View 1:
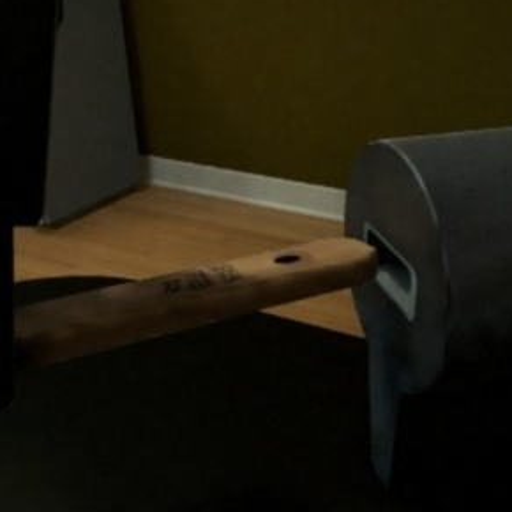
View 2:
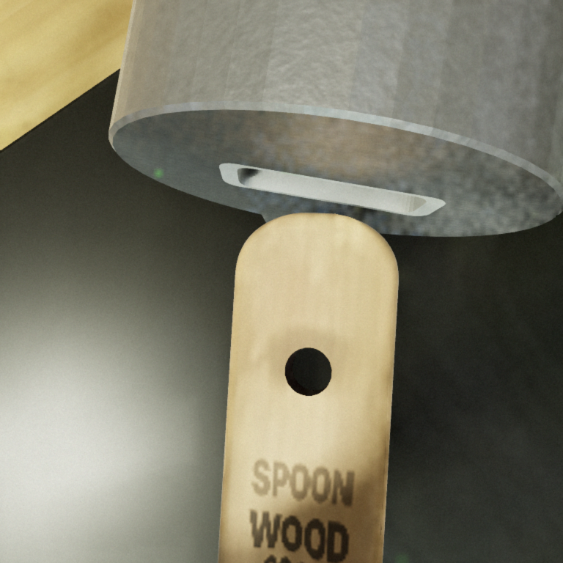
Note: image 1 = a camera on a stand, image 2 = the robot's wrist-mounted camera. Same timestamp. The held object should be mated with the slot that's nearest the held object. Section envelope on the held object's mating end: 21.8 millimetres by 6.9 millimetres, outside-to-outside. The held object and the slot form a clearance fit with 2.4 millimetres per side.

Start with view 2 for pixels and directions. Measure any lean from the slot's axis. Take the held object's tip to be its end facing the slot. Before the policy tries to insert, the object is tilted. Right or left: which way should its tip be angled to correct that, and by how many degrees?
Right, 6 degrees
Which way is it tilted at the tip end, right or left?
left
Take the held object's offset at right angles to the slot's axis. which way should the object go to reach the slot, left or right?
right
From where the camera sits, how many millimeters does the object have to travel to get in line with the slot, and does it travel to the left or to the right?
0.7 mm, to the right
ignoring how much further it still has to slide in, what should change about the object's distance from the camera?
make it farther
